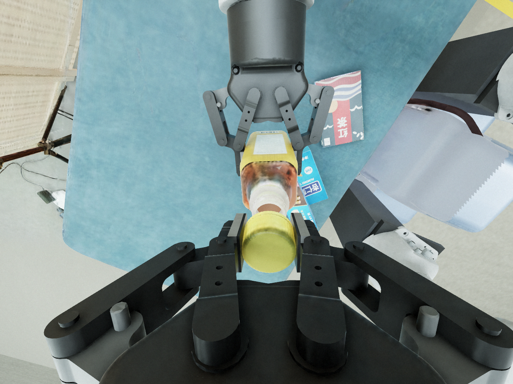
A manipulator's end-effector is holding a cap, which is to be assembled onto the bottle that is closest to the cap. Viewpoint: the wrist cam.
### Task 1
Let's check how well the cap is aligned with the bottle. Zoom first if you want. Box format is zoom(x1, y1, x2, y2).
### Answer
zoom(220, 170, 320, 270)
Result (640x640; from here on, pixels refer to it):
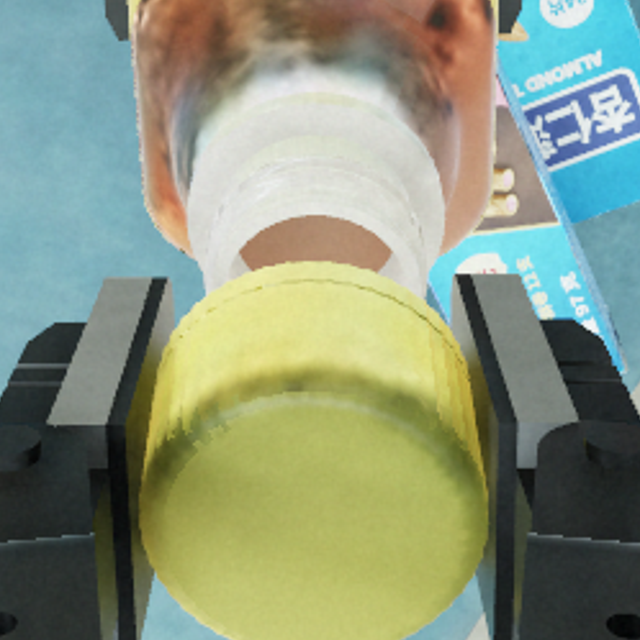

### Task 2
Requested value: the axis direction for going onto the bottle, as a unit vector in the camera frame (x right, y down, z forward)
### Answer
[0.05, -0.42, 0.91]

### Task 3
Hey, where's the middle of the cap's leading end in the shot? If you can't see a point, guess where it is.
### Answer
(312, 392)

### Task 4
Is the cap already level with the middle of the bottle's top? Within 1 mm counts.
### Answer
no

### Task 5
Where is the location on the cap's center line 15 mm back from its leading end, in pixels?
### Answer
(312, 488)

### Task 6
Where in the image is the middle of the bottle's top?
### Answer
(315, 295)

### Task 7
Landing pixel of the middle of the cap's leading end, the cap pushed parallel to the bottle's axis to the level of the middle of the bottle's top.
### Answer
(312, 251)

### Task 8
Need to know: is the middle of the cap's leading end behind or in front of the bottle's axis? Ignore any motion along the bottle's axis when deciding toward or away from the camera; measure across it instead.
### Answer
in front

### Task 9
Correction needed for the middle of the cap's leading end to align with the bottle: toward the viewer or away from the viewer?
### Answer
away

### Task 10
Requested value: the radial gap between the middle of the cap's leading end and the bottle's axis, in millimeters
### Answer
6.1
